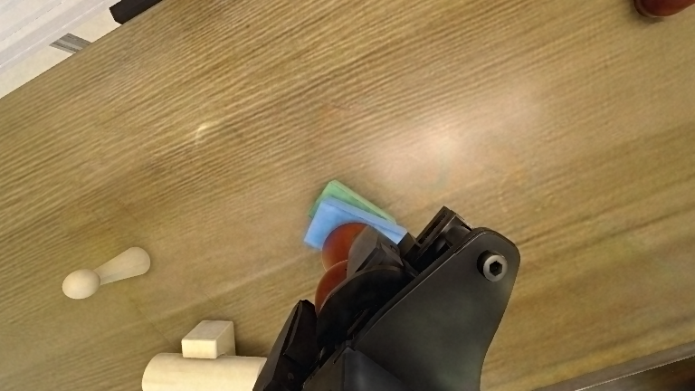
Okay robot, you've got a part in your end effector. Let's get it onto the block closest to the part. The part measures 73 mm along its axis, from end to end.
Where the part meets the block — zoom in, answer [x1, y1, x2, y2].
[280, 170, 480, 370]
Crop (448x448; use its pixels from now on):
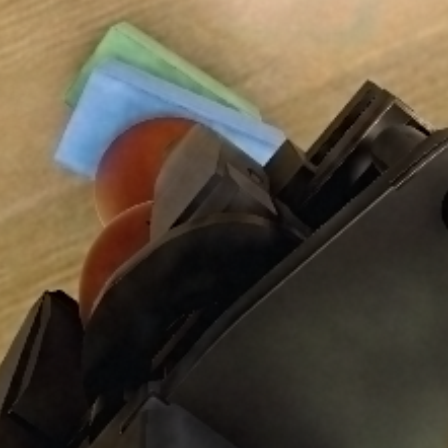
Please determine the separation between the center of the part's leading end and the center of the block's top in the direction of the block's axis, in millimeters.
6.1 mm
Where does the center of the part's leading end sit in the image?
(169, 189)
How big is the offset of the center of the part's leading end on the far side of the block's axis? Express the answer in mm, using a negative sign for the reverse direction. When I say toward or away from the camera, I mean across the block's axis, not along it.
6.2
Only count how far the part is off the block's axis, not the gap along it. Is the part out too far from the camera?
Yes
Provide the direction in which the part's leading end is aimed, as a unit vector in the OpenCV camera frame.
[0.03, -0.12, 0.99]
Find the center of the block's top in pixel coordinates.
(170, 159)
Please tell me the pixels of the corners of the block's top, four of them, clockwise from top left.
(88, 66), (296, 155), (252, 250), (49, 162)
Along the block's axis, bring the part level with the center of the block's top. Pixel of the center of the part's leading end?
(171, 182)
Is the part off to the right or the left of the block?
It's off to the right.
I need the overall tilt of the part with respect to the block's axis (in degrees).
4°
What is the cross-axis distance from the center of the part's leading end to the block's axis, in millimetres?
6.5 mm
